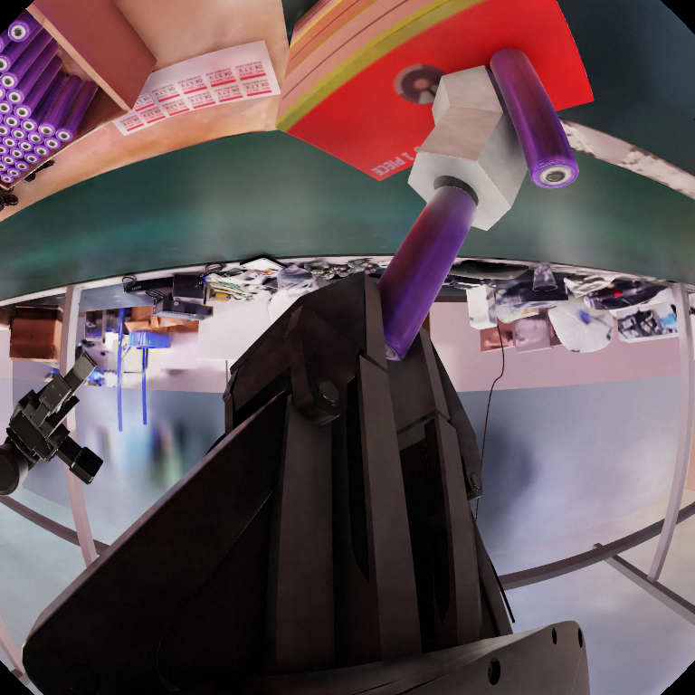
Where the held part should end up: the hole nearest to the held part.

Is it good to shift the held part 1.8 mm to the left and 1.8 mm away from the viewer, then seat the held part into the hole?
Not yet. Swing the held part's back end 12.0 degrees away from the viewer, pivoting on its leading end. Then make that move, and slide it straight in.
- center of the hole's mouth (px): [455, 193]
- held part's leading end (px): [455, 203]
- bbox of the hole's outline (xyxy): [433, 175, 478, 210]
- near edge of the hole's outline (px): [462, 180]
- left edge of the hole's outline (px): [433, 181]
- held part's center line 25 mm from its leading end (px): [430, 248]
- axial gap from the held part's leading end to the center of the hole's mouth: 5.7 mm
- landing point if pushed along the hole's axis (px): [460, 193]
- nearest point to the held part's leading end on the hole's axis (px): [449, 203]
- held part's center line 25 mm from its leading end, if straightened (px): [426, 254]
